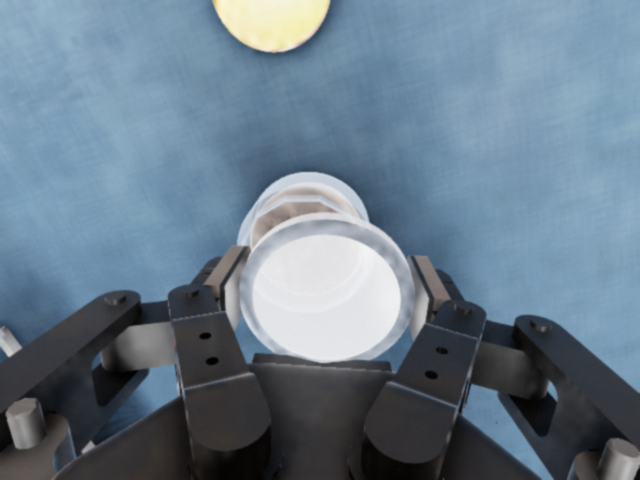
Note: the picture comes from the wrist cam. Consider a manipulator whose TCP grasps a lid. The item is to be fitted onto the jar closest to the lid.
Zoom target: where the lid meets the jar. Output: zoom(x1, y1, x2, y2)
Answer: zoom(190, 130, 480, 420)
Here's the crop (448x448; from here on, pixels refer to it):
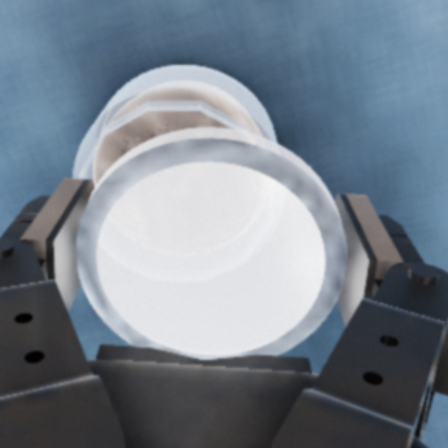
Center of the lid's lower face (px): [210, 249]
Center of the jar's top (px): [176, 198]
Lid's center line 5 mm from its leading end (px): [210, 260]
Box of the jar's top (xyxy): [78, 104, 275, 282]
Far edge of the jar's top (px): [167, 283]
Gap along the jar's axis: 26.4 mm
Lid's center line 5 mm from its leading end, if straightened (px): [210, 260]
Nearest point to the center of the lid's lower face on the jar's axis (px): [167, 246]
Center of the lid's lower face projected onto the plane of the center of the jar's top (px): [214, 200]
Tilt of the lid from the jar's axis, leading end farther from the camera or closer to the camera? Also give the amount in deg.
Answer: 2.0° closer
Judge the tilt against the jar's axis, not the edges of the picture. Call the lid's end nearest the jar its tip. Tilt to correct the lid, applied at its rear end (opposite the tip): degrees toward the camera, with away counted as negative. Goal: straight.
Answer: 2.0°
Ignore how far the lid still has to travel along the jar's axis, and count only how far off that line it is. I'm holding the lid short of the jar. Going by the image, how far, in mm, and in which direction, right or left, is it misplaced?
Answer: 10.2 mm, right
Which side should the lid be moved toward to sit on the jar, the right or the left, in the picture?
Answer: left
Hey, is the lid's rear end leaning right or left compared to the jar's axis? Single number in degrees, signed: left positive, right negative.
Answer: 0.0
